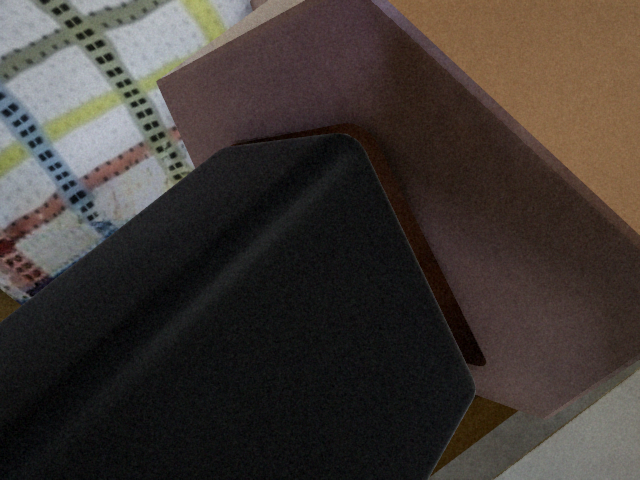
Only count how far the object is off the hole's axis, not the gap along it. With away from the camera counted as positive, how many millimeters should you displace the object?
4 mm

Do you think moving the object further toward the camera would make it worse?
Yes

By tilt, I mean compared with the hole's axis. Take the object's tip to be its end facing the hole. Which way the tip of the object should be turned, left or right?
It should be turned to the left.

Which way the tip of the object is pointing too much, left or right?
It points too much to the right.

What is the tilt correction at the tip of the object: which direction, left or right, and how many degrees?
Left, 4.1°
